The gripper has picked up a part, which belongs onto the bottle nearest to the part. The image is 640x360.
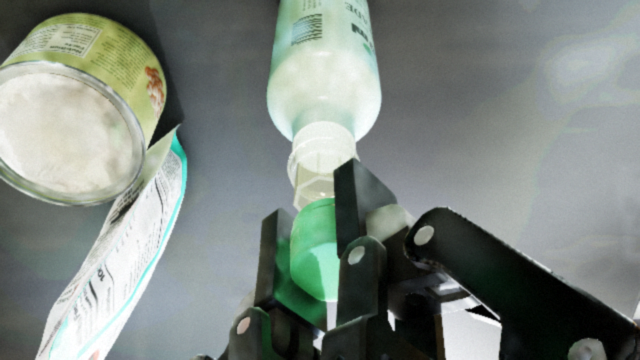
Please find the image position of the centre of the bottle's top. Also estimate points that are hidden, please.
(324,200)
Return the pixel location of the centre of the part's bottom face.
(333,229)
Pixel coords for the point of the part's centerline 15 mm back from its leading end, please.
(334,264)
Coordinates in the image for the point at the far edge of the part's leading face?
(333,259)
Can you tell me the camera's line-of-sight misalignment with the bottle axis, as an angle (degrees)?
39 degrees
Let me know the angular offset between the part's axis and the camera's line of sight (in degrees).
41 degrees
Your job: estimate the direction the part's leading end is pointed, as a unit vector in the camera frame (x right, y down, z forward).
[0.00, -0.60, 0.80]
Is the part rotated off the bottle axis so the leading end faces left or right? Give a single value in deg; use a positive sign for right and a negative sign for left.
0
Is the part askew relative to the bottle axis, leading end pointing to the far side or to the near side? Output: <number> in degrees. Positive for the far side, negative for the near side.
0
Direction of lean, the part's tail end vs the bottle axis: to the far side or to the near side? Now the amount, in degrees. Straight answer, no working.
0 degrees
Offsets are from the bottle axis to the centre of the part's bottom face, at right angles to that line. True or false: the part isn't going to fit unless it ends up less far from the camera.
False
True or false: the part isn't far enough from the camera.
True
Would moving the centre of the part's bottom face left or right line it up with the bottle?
Left
